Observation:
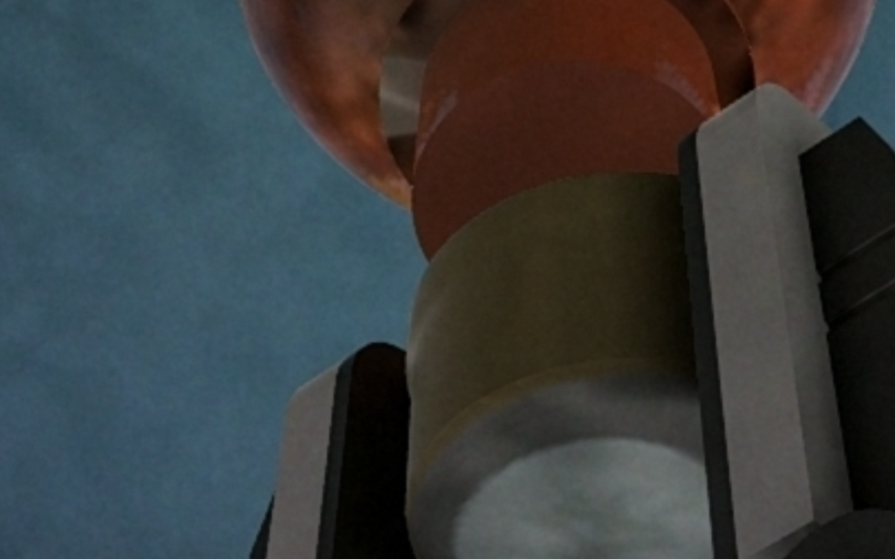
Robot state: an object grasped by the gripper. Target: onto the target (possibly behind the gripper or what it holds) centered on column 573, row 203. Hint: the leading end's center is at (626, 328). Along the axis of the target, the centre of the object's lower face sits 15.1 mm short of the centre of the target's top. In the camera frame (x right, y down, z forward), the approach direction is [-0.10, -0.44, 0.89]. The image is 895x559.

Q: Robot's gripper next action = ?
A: Tilt the object's back end 12° toward the viewer, pivoting on its leading end. Move the object 3.3 mm to the left and 1.7 mm toward the viewer. Then slide it straight on.
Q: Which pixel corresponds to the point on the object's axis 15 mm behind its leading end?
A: (631, 494)
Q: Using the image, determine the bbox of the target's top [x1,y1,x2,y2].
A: [411, 59, 733, 335]
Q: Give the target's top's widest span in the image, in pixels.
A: 322 px
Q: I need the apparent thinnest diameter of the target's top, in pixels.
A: 275 px
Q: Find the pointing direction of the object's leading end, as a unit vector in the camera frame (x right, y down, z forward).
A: [-0.07, -0.62, 0.78]
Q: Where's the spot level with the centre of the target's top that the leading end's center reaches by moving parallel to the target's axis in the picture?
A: (617, 219)
